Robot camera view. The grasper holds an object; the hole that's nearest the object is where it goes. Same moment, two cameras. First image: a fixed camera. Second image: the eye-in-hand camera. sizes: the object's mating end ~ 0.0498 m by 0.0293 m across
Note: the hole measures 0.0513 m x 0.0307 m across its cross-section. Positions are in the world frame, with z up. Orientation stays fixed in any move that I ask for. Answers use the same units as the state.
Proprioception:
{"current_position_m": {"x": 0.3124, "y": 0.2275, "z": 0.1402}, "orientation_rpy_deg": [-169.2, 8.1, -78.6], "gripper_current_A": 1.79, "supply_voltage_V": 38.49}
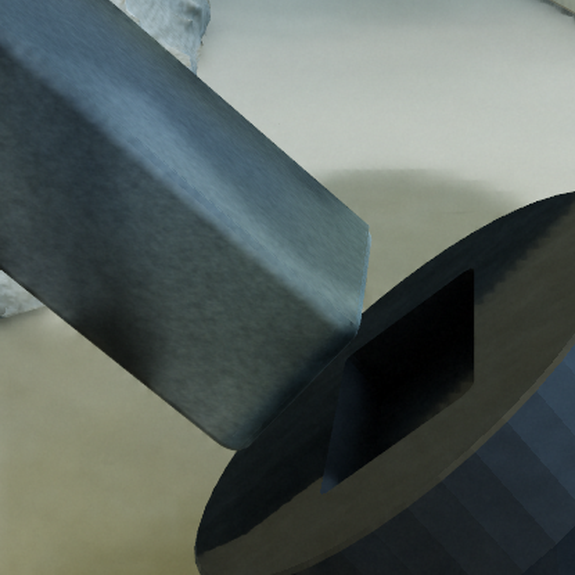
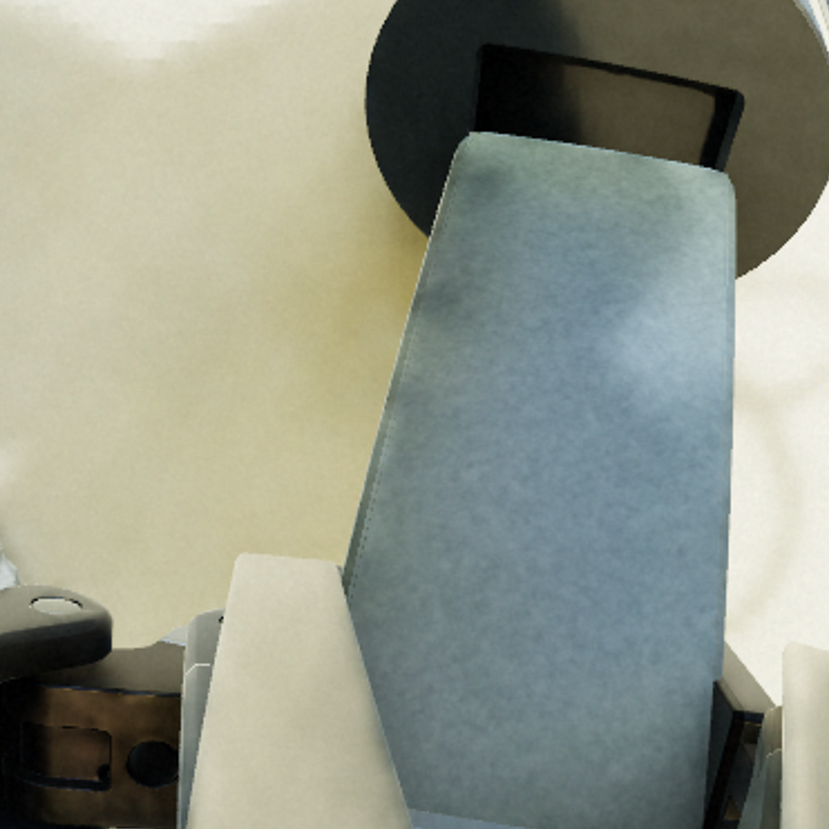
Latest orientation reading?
[-169.2, 8.1, -78.6]
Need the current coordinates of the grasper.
{"x": 0.3124, "y": 0.2275, "z": 0.1402}
